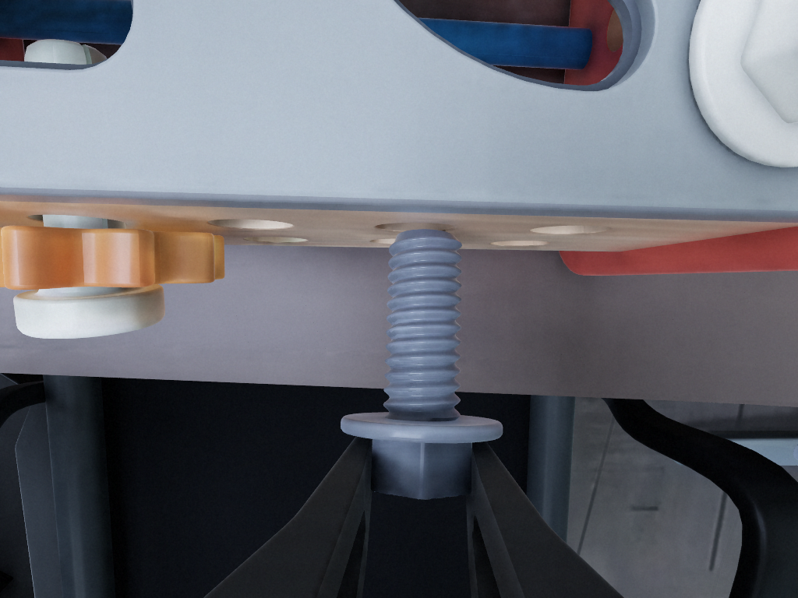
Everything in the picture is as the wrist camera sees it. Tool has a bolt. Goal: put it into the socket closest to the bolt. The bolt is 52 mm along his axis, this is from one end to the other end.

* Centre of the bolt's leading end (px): (427,237)
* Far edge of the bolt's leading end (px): (427,245)
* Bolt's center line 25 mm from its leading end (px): (425,352)
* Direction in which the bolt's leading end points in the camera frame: [0.03, -0.99, 0.15]
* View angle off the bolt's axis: 74°
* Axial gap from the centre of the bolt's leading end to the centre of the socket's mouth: 2.2 mm
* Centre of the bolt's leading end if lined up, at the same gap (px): (414,237)
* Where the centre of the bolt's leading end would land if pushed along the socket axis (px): (427,227)

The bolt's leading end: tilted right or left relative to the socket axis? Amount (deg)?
1° right

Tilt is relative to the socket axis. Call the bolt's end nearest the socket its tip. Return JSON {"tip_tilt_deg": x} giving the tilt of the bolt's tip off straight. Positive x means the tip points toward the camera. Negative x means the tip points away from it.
{"tip_tilt_deg": -10}

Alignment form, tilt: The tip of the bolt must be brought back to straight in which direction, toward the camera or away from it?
The tip must be brought back 10° toward the camera.
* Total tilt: 10°
